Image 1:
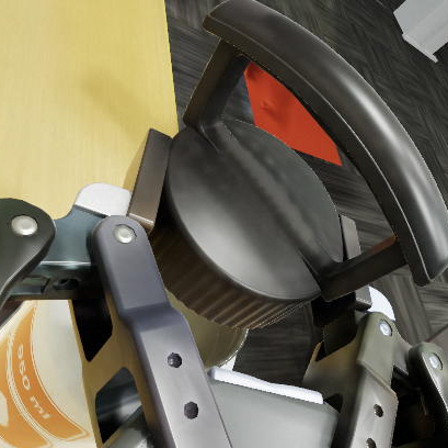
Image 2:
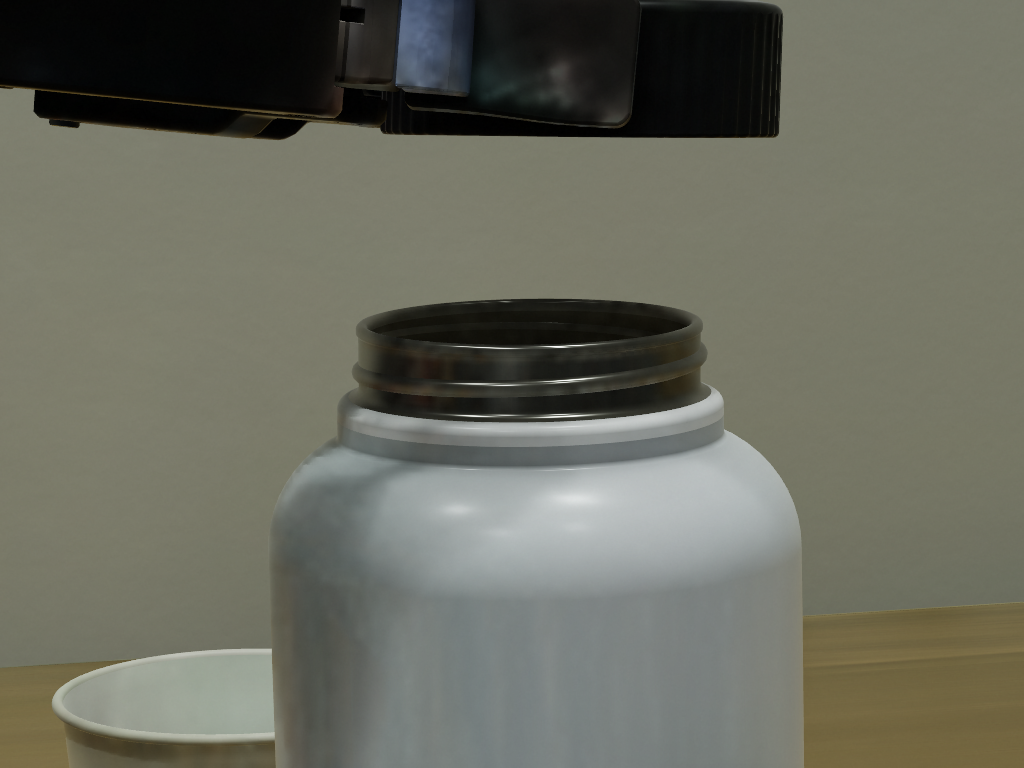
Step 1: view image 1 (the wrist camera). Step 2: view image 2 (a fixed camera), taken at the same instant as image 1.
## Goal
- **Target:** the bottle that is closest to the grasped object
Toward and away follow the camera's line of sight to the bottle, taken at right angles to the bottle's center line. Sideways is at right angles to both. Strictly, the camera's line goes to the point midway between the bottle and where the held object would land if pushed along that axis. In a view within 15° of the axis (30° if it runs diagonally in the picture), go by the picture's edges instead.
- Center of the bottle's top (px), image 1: (193, 292)
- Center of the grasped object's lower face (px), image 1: (228, 234)
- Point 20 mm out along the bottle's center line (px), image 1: (222, 273)
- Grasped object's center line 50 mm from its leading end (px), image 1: (320, 147)
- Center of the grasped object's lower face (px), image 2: (579, 136)
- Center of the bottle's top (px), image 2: (529, 320)
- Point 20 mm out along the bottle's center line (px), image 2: (527, 204)
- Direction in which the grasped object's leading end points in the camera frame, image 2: [-0.01, 1.00, 0.07]
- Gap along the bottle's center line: 30.9 mm
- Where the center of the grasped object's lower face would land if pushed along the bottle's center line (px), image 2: (581, 315)
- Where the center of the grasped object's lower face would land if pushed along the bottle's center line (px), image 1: (183, 267)
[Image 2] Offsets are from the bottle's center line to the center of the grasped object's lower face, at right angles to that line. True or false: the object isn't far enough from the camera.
False
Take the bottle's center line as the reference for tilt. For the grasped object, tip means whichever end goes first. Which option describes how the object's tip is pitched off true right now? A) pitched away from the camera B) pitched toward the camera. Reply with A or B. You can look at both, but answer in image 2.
B
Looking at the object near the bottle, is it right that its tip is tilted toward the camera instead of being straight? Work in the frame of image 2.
Yes
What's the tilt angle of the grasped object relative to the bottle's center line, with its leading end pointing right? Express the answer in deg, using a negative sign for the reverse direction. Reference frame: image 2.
-1
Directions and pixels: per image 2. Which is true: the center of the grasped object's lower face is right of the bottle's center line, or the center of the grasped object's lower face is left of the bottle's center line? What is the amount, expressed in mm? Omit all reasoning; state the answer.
Right, 8.9 mm
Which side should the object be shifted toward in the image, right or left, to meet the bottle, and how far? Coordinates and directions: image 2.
Left, 8.9 mm
